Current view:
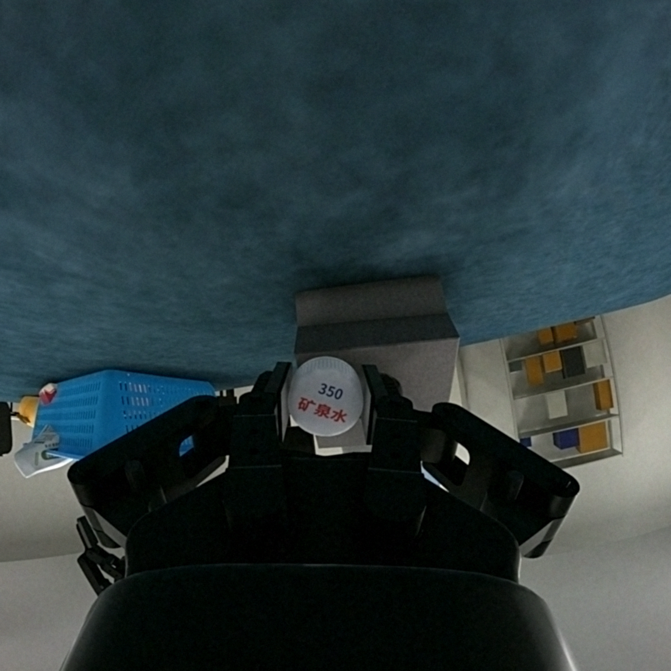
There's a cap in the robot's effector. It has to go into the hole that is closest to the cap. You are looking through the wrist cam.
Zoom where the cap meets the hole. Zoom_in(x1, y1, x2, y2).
zoom_in(210, 230, 480, 500)
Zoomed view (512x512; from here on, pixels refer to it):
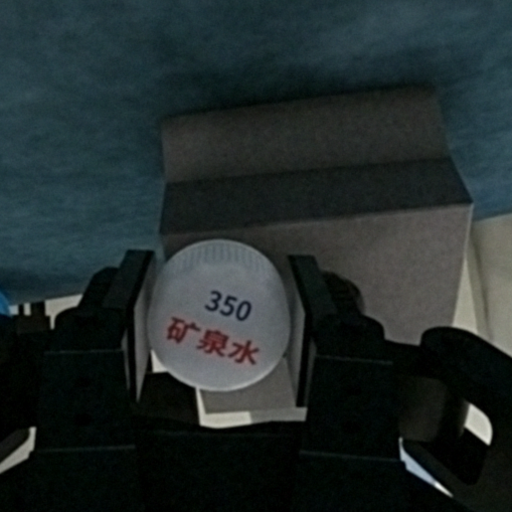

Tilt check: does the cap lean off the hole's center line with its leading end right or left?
Left

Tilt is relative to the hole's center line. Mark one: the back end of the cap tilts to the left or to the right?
right

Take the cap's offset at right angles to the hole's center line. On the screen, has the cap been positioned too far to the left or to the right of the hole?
It has been positioned too far to the left.

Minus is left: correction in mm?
22 mm

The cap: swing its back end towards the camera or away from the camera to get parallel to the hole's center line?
Away

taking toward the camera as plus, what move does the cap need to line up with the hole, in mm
-24 mm
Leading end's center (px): (219, 302)
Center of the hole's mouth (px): (300, 316)
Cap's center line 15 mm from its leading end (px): (218, 327)
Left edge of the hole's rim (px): (234, 320)
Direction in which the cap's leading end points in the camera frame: [-0.02, -0.22, 0.98]
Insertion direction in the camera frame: [-0.01, -0.60, 0.80]
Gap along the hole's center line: 16 mm
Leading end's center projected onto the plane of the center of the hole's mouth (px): (219, 260)
